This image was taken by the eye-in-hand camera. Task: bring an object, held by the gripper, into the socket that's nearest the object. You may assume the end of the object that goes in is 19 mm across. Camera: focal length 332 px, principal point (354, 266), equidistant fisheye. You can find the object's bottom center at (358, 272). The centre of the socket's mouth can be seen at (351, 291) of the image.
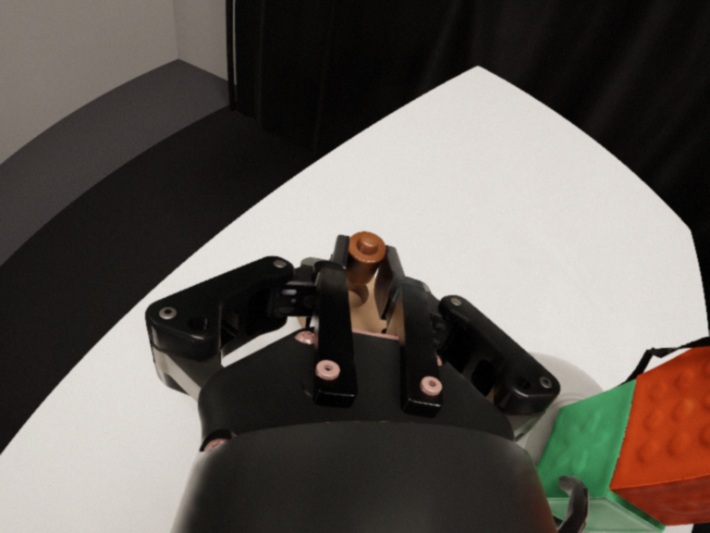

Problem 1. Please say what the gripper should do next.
It's lined up and straight, so guide it straight in.

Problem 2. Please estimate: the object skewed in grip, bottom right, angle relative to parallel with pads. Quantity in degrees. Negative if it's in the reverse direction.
1

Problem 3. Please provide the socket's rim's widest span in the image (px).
35 px

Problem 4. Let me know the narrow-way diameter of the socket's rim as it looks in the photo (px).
30 px

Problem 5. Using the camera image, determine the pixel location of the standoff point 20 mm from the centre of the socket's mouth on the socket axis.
(357, 275)

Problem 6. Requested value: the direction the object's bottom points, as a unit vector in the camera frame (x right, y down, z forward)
[-0.17, 0.55, 0.82]

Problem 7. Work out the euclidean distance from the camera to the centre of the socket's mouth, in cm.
20.2 cm

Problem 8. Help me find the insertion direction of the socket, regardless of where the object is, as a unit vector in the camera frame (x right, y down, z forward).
[-0.17, 0.53, 0.83]

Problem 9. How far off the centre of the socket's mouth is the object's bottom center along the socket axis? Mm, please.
23.0 mm

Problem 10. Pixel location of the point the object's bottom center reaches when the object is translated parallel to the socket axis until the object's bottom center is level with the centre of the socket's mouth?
(351, 291)
